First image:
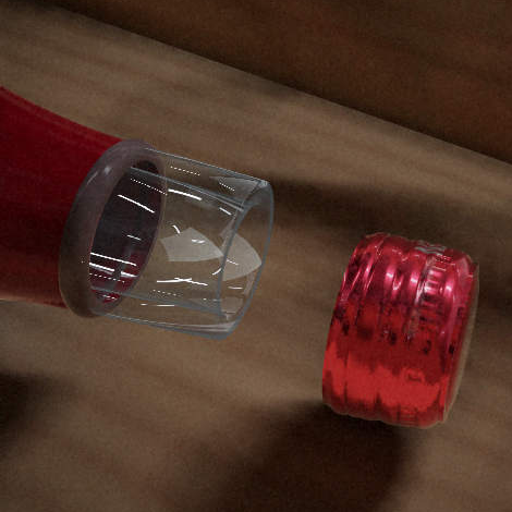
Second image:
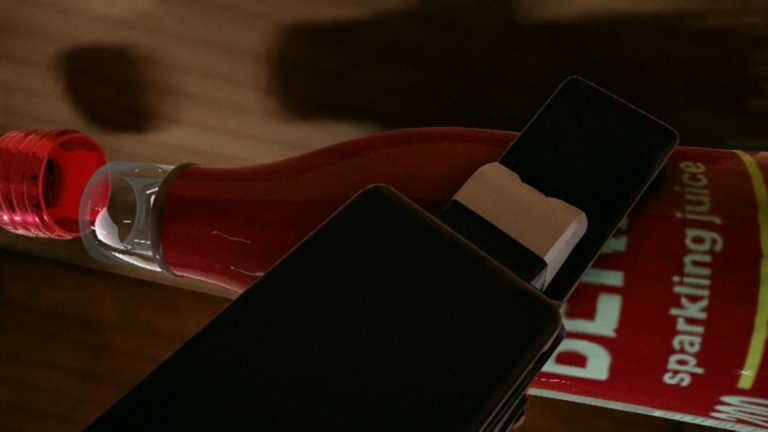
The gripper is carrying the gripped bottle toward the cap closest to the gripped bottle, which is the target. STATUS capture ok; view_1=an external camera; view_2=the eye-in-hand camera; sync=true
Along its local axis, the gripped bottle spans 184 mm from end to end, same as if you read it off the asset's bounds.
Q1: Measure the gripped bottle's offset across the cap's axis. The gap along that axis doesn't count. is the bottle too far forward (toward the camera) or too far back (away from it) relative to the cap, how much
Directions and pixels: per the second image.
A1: too far forward, 7.0 mm
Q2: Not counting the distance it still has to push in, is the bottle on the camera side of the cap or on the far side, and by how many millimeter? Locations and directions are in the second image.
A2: On the camera side, 7.0 mm.
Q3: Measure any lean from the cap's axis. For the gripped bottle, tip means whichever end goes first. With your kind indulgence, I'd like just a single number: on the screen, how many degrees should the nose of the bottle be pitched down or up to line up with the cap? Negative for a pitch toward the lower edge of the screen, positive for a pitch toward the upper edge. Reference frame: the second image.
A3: -2°
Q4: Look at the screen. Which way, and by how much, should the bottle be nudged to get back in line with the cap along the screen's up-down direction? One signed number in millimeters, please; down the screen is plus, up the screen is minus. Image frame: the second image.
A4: -6.0 mm
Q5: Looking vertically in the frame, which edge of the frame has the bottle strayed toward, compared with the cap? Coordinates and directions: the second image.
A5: The bottom edge
